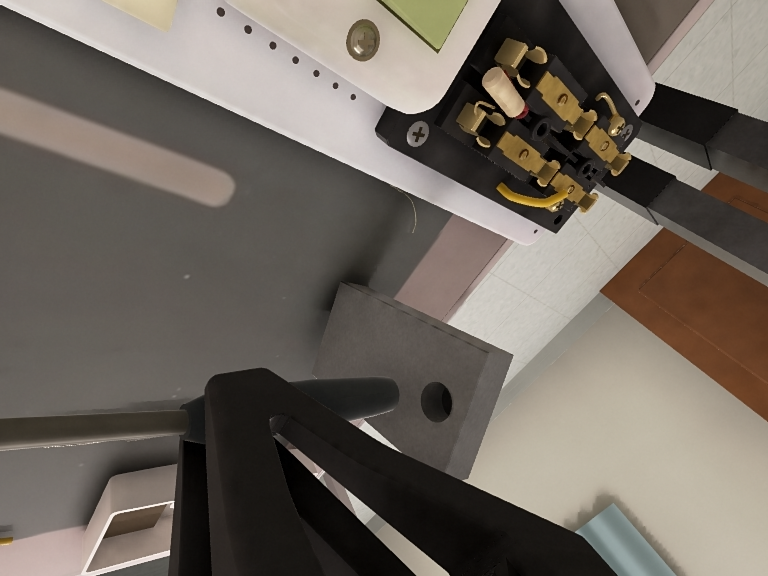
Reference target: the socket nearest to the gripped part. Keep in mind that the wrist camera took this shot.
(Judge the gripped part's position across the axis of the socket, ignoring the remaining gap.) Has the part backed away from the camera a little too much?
Yes

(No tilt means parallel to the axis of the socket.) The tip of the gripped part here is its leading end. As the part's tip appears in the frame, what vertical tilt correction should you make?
Tip tilted down

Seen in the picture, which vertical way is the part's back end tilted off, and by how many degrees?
Down, 3.2°

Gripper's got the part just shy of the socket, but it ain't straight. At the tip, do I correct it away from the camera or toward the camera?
Toward

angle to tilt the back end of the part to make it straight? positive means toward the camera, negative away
-3.3°

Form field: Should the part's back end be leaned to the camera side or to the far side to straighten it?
The back end should be leaned 3.3° to the far side.

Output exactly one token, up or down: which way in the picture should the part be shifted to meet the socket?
down

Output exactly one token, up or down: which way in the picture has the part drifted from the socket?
up
